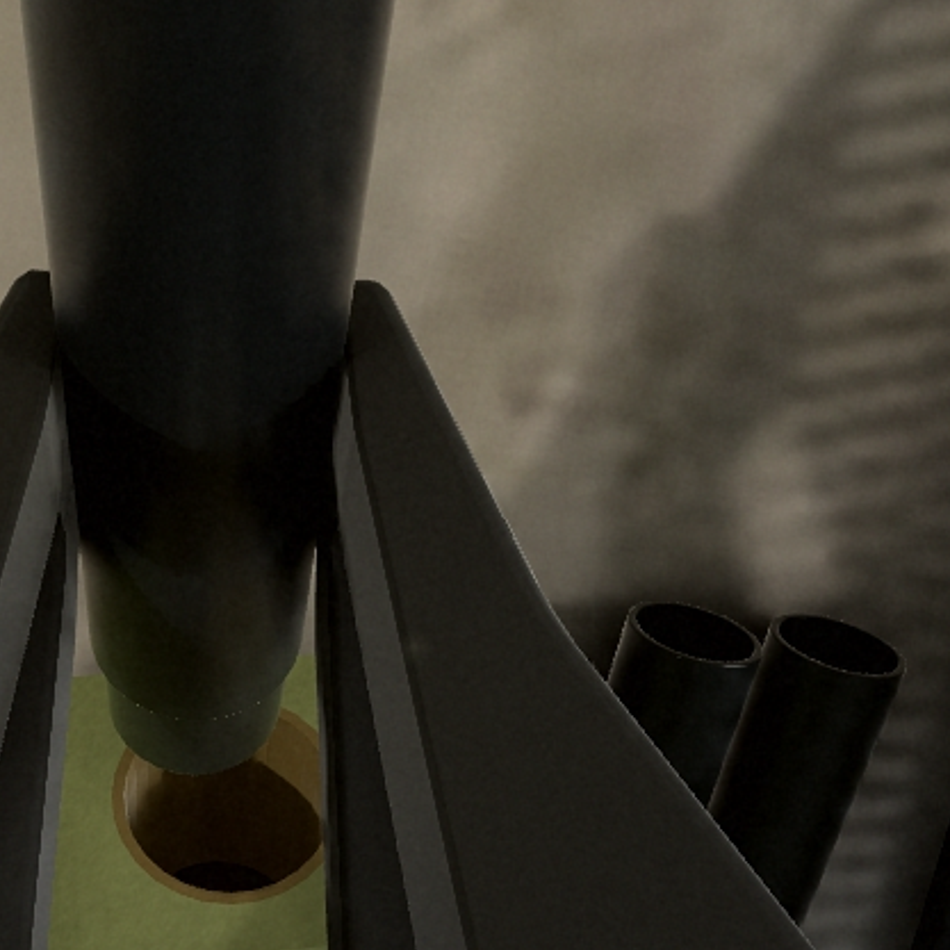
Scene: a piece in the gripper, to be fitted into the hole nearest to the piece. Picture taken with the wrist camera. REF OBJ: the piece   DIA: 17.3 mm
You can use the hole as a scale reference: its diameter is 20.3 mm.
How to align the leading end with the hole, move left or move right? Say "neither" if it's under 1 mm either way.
Right
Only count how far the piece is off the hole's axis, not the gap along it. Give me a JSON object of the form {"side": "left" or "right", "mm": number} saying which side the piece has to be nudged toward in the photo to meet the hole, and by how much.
{"side": "right", "mm": 3.7}
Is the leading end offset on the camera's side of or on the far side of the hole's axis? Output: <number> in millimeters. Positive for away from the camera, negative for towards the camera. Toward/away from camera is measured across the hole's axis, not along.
1.5
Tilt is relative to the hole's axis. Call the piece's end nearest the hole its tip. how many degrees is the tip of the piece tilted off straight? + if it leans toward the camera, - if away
-4°
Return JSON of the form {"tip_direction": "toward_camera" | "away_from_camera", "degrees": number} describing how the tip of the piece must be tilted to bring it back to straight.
{"tip_direction": "toward_camera", "degrees": 4}
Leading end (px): [195, 696]
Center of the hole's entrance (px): [229, 794]
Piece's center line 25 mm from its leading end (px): [197, 541]
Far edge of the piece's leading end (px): [199, 621]
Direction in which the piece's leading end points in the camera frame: [-0.06, 0.52, 0.85]
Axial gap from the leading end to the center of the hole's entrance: 15.4 mm
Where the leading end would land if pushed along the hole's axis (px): [192, 779]
